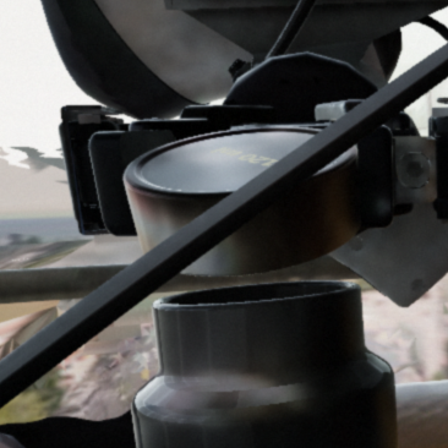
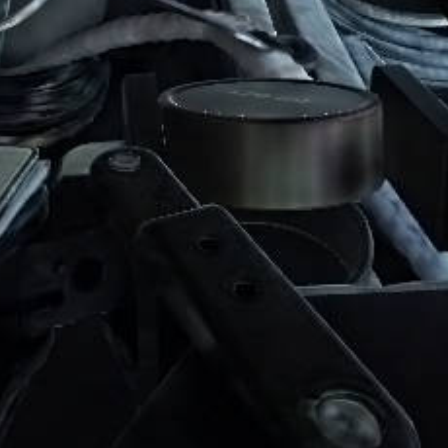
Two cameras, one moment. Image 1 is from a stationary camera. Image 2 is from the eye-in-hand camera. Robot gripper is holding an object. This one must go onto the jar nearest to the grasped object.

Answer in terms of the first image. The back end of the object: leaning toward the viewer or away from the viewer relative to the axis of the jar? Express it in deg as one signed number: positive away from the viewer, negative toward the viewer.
-21
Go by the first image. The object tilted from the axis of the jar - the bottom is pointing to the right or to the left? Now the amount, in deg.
Right, 4°
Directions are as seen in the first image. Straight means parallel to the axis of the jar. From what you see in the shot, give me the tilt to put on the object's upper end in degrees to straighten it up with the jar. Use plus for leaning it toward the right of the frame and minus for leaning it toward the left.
4°
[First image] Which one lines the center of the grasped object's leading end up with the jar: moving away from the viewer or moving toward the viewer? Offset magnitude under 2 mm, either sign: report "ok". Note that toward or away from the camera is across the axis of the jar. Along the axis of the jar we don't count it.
ok
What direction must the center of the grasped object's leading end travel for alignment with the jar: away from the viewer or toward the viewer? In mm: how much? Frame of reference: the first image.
0.0 mm
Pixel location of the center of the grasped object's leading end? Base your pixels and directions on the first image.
(256, 228)
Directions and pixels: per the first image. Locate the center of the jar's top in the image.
(260, 290)
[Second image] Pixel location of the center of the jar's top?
(267, 225)
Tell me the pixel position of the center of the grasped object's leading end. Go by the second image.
(269, 173)
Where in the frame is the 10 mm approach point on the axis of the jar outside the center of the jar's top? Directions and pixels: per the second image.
(269, 188)
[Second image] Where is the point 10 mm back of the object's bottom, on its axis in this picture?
(268, 126)
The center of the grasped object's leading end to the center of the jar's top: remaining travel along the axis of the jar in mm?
13.9 mm
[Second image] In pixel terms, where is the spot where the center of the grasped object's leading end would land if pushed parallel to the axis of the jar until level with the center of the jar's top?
(266, 225)
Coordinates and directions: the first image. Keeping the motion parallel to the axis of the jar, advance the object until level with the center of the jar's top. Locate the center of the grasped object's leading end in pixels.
(262, 290)
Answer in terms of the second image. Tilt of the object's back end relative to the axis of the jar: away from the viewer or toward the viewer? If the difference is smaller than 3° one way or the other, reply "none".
Away
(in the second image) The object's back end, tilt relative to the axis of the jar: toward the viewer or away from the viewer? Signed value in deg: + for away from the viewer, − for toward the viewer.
21
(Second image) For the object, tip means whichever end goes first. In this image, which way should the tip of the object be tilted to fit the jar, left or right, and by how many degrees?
Left, 5 degrees
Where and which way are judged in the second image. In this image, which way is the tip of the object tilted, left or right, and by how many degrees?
Right, 5 degrees
